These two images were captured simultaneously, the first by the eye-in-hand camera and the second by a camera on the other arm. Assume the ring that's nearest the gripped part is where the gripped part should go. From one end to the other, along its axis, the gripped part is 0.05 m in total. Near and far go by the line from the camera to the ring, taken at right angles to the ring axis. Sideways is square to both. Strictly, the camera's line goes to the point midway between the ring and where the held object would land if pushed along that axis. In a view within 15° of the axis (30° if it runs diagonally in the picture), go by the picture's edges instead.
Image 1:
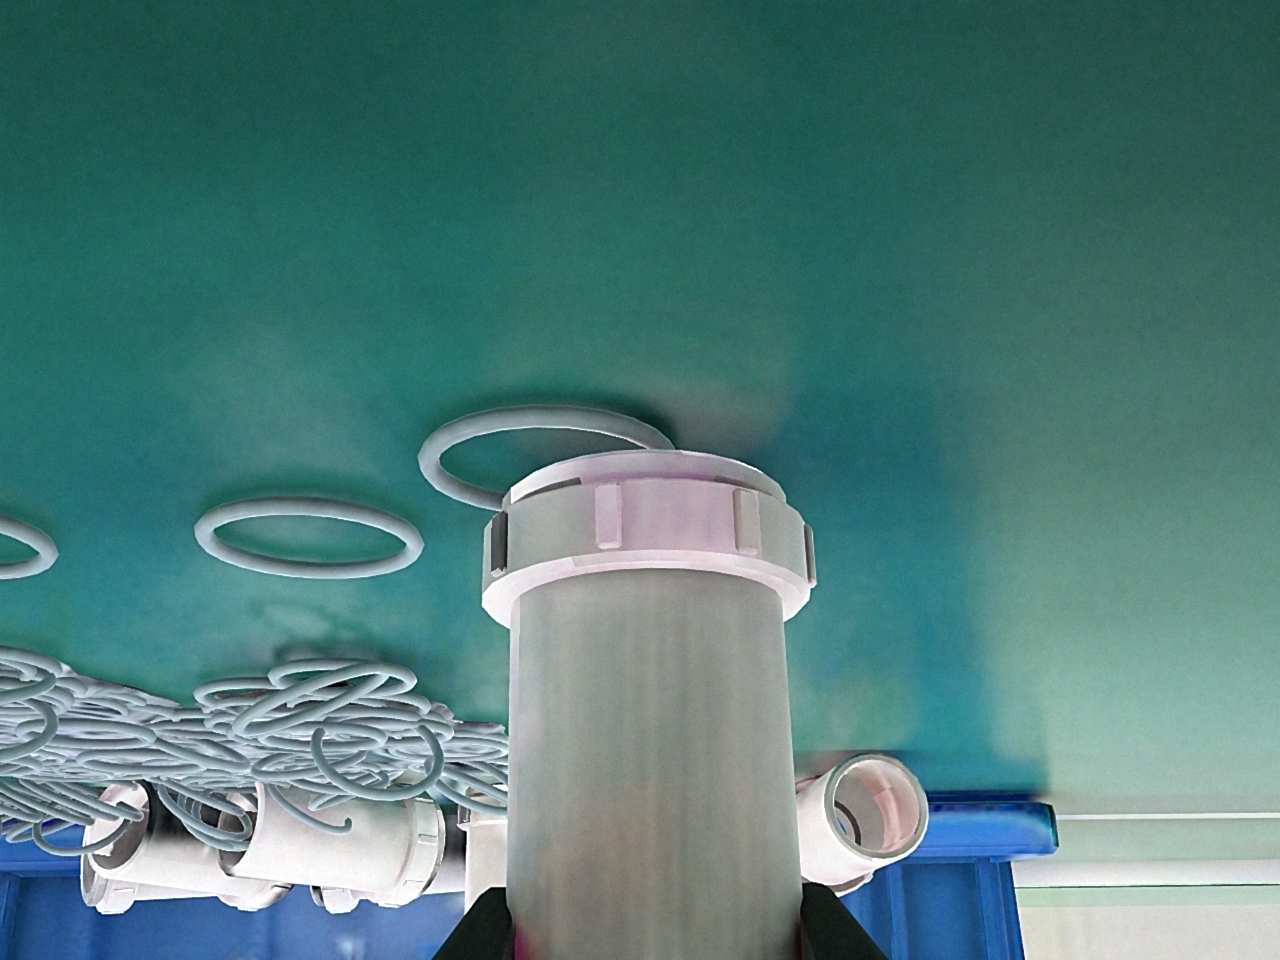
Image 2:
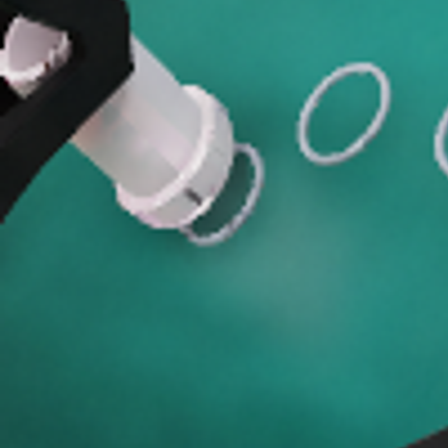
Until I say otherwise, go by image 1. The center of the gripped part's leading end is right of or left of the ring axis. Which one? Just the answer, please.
right

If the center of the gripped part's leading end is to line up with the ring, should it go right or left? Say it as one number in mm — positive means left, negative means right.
8.9

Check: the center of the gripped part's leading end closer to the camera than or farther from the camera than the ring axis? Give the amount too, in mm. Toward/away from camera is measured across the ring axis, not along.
2.0 mm farther

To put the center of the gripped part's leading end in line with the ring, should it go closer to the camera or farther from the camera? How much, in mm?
2.0 mm closer

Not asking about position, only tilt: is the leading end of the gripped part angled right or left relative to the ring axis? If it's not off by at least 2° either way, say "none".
none

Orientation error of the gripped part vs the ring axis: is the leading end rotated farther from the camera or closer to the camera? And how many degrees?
0.6° farther
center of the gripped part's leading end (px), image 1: (643, 501)
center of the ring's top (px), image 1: (549, 473)
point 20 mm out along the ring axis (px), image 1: (545, 686)
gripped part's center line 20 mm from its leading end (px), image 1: (649, 713)
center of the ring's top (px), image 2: (218, 191)
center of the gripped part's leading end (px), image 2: (191, 173)
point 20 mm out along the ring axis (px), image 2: (160, 136)
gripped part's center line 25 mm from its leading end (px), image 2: (118, 105)
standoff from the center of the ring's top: 2.1 mm
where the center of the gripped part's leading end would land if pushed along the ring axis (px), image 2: (197, 178)
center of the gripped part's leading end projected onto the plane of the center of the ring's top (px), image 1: (643, 481)

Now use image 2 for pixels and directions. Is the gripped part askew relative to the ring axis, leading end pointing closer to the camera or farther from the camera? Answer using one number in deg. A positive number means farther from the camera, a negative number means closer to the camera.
-0.4
